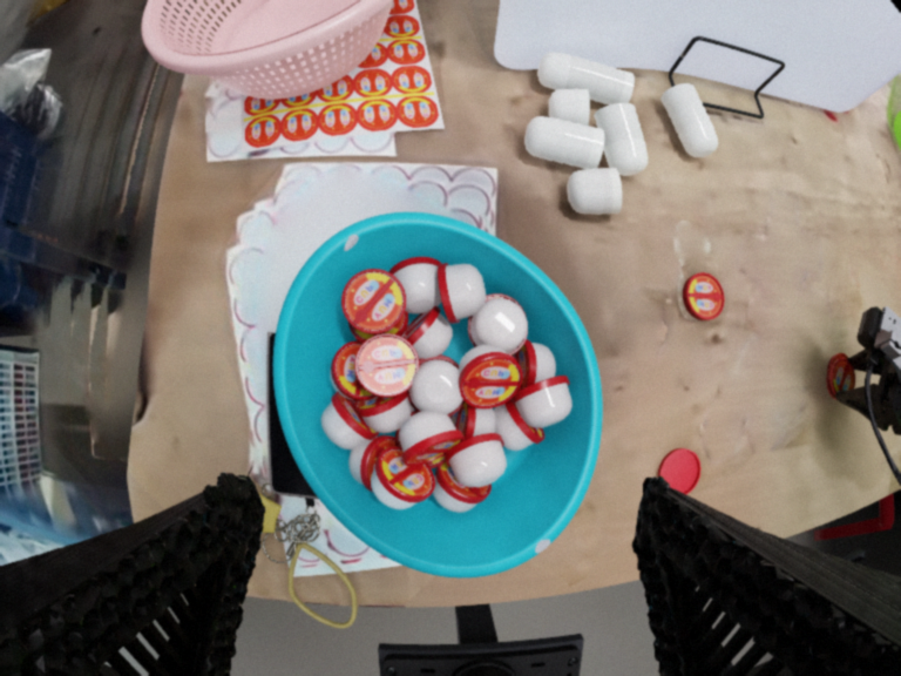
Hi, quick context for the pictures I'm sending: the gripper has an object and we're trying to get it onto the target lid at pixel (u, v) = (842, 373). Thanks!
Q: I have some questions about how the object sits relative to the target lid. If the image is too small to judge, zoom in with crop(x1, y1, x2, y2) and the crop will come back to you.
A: crop(770, 320, 890, 440)
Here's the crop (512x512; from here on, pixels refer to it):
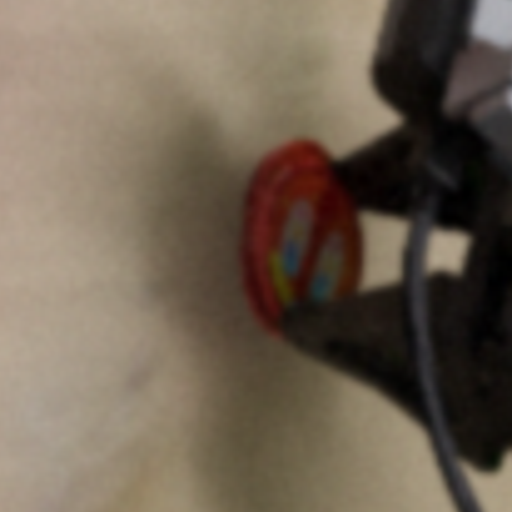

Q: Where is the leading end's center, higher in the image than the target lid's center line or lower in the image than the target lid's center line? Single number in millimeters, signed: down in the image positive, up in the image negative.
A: 7.3

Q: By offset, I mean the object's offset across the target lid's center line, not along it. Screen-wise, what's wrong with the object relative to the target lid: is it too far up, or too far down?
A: It's too far down on the screen.

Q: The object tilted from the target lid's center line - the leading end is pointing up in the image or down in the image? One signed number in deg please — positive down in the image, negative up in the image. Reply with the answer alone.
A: 3

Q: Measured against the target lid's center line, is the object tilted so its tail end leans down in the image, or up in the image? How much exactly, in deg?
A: 3 degrees up

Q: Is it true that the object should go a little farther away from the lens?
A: Yes

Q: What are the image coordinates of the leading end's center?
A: (306, 250)

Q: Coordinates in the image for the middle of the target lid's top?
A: (306, 225)

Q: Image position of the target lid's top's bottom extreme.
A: (307, 311)

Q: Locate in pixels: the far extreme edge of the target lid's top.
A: (351, 222)

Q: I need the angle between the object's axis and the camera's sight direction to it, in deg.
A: 48

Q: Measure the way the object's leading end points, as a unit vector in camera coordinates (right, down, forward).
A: [0.04, 0.16, 0.99]

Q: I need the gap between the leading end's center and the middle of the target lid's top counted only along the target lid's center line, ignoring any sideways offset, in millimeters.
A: 6.9

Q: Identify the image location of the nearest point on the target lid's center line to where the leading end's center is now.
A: (323, 223)

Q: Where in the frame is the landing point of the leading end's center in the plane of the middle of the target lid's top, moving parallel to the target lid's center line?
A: (290, 250)
